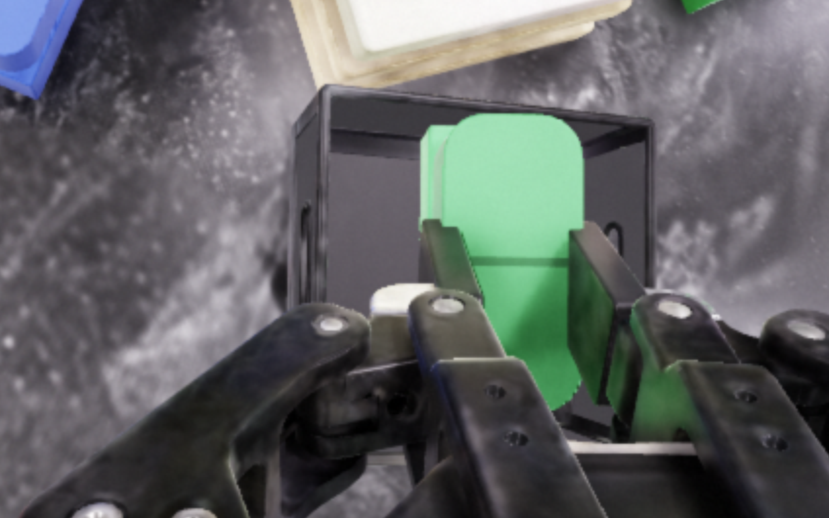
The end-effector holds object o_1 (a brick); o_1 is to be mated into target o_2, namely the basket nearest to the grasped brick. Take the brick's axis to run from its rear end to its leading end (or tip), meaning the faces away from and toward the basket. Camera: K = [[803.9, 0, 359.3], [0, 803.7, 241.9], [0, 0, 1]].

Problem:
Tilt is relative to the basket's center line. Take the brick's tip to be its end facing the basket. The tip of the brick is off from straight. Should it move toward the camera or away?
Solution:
toward
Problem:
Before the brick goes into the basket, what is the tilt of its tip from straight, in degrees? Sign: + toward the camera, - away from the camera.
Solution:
-13.9°
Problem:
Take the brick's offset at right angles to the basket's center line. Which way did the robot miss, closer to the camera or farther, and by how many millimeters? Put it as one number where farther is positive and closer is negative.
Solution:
-21.1 mm
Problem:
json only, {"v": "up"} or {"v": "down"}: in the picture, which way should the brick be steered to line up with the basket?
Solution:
{"v": "down"}
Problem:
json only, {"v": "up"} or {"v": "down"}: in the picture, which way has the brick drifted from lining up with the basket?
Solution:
{"v": "up"}
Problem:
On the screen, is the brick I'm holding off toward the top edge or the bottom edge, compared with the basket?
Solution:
top
